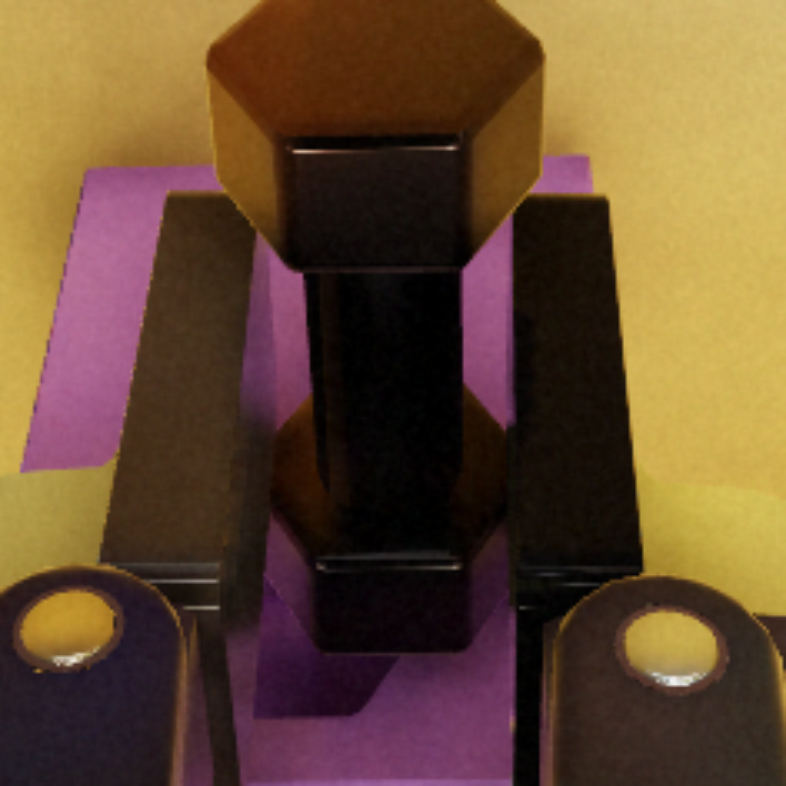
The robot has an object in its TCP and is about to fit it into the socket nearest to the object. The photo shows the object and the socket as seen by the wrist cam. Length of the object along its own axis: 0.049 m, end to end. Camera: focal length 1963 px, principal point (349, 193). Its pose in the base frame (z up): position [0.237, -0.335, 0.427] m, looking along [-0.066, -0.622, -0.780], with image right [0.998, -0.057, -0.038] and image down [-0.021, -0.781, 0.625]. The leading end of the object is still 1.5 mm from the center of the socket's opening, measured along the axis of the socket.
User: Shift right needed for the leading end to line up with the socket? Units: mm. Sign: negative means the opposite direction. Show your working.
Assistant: Leading end at (393, 567), socket at (272, 586)
Gap along the axis ≈ 1.5 mm
Pushed straight in, it lands at (394, 579)
Its miss has a component of 121.9 px right
Scale that way ≈ 12.78 px/mm
Offset = 121.9 / 12.78 = 9.5 mm
Final answer: -9.5
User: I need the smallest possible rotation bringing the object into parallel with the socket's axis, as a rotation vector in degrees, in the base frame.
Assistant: [0, 0, 1]
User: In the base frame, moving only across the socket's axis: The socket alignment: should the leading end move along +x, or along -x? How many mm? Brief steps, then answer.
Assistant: Move right ≈ -9.5 mm, along [0.99, 0.00, -0.12]
Move farther from the camera ≈ 0.5 mm, along [-0.12, 0.00, -0.99]
x: -9.5 × 0.99 + 0.5 × -0.12 = -9.5 mm
Final answer: 9.5 mm -x
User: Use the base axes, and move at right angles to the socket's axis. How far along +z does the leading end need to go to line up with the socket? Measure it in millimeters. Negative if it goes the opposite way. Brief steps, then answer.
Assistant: Move right ≈ -9.5 mm, along [0.99, 0.00, -0.12]
Move farther from the camera ≈ 0.5 mm, along [-0.12, 0.00, -0.99]
z: -9.5 × -0.12 + 0.5 × -0.99 = 0.6 mm
Final answer: 0.6
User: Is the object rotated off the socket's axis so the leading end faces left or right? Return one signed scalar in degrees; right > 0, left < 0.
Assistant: -1
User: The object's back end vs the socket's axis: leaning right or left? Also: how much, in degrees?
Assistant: 1° right
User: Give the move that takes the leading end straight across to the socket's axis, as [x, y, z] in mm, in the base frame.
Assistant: [-9.5, 0.0, 0.6]
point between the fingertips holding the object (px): (390, 299)
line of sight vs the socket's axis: 40°
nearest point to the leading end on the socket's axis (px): (271, 574)
